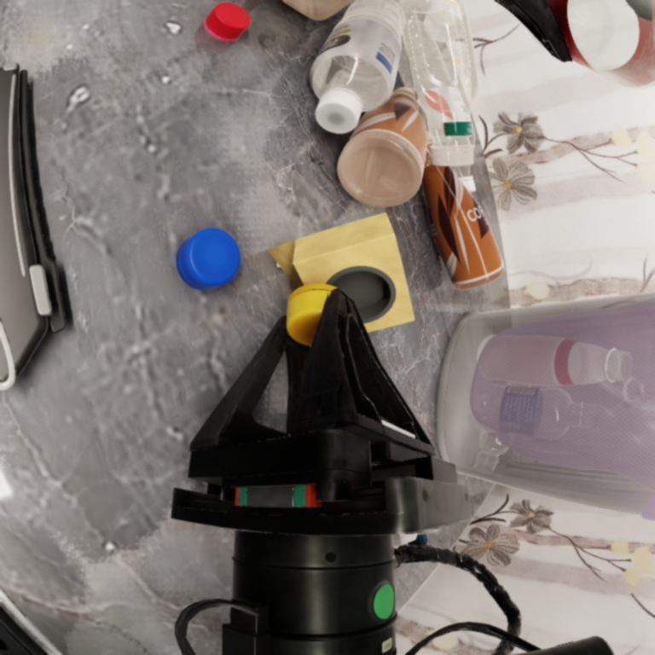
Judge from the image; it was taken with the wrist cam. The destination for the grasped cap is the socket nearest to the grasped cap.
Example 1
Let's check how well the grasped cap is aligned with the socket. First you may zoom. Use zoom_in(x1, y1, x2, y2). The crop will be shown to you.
zoom_in(160, 160, 420, 420)
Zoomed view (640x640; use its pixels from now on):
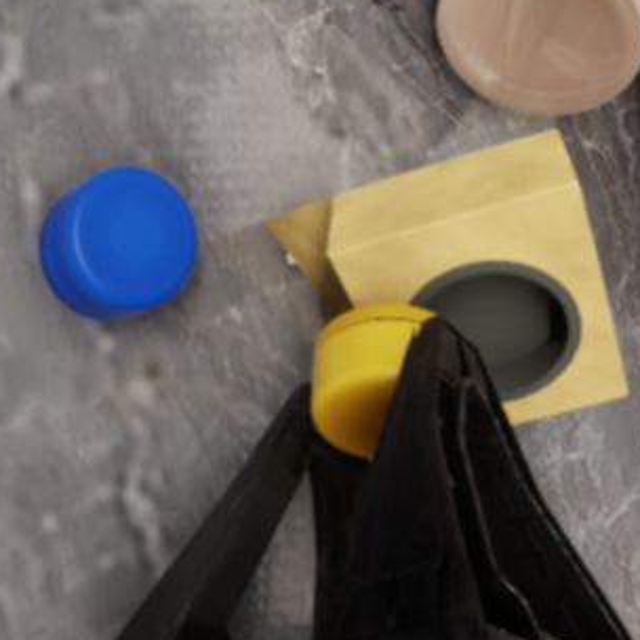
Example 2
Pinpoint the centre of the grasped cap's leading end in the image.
(390, 354)
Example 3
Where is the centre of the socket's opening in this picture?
(490, 337)
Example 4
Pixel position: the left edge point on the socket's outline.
(411, 342)
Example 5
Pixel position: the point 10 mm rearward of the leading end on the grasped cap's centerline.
(389, 394)
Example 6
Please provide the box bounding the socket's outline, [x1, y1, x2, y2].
[411, 272, 568, 394]
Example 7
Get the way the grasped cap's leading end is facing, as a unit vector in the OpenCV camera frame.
[0.00, -0.82, 0.58]
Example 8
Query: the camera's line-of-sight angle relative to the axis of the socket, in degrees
40 deg
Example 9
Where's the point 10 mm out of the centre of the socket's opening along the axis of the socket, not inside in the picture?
(494, 368)
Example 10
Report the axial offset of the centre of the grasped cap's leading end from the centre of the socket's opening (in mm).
8.0 mm
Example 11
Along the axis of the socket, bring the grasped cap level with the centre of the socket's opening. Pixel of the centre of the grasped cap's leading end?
(390, 329)
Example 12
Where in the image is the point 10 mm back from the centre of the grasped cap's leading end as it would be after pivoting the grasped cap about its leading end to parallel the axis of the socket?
(389, 388)
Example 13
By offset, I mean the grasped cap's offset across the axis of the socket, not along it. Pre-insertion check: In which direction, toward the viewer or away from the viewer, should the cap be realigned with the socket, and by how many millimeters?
Away from the viewer, 3.9 mm
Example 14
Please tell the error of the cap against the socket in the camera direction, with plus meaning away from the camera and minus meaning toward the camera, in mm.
-3.9 mm
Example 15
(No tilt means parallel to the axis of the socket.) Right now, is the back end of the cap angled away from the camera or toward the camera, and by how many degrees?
Away from the camera, 10 degrees
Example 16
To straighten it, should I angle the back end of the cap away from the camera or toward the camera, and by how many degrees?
Toward the camera, 10 degrees
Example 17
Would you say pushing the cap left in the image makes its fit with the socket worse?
Yes
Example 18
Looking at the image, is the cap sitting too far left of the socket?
Yes
